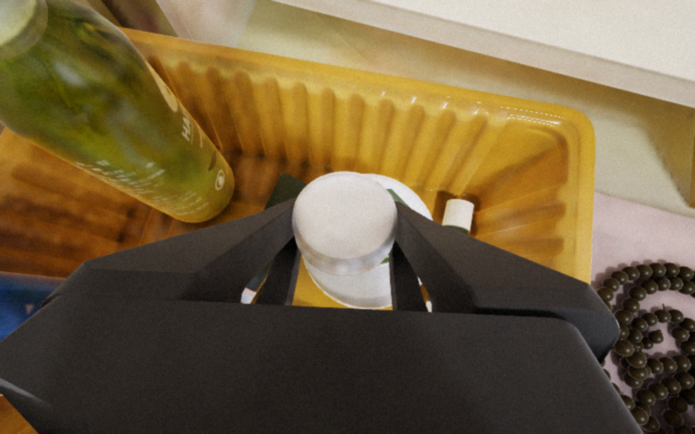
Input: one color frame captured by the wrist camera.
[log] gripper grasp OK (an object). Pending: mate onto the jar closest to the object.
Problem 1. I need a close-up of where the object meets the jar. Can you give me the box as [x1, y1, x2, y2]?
[220, 130, 440, 350]
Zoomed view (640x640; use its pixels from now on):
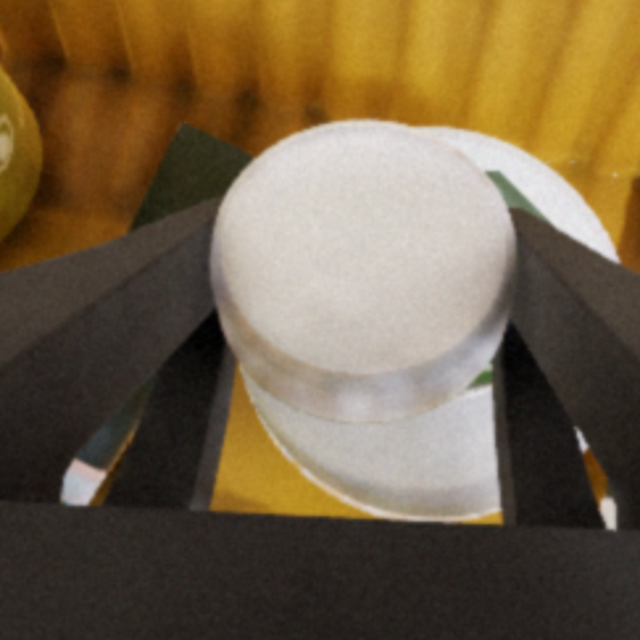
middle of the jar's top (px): [457, 264]
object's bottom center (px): [363, 285]
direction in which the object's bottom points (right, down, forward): [-0.01, 0.51, 0.86]
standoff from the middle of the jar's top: 15.3 mm
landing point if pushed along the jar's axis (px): [364, 314]
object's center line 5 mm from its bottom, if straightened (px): [363, 274]
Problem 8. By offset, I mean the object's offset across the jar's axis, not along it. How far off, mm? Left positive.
11.6 mm
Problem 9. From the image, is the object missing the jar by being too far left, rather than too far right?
Yes
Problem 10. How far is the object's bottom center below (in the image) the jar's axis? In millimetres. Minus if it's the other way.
6.4
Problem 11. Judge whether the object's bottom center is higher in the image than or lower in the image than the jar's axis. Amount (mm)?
lower, 6.4 mm
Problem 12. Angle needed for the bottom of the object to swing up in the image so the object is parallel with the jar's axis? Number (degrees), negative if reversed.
16
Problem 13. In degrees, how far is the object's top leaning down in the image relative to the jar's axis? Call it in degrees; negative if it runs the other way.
-16
